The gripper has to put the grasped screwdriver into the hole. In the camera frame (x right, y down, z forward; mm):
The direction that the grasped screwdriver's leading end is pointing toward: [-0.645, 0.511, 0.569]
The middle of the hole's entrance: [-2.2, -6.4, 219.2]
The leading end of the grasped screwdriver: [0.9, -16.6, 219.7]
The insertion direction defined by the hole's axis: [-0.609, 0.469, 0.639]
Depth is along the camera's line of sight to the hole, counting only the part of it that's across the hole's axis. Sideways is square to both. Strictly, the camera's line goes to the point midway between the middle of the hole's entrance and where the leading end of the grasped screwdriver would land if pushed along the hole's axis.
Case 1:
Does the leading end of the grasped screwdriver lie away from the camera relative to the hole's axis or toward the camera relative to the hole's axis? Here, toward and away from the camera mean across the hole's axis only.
away
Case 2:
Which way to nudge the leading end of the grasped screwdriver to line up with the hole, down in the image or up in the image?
down
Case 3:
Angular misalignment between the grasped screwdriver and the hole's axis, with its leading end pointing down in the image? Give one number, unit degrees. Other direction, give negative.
0.3
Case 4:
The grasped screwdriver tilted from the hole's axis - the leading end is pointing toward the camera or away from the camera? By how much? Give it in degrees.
toward, 5.1°
